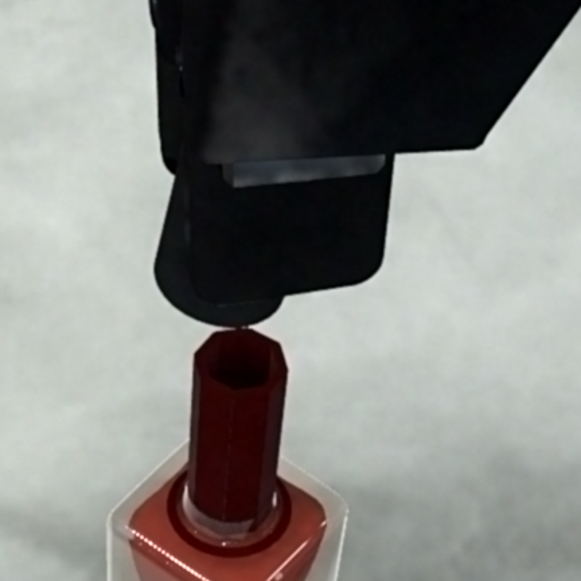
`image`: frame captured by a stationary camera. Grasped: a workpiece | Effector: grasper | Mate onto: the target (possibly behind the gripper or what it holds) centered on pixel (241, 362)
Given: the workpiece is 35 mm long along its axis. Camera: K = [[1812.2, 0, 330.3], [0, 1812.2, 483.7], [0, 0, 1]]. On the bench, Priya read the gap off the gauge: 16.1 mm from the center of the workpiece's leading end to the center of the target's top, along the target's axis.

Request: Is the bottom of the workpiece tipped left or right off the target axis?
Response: Left
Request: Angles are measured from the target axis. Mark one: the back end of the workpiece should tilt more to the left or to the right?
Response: left
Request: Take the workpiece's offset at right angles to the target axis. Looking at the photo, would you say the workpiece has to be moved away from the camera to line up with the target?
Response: Yes
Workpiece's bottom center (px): [219, 279]
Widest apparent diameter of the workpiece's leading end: 135 px
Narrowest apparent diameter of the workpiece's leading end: 94 px
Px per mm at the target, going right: 7.6
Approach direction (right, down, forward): [-0.09, 0.61, 0.79]
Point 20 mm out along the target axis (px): [249, 255]
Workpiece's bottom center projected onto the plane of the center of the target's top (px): [214, 364]
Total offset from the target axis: 4 mm
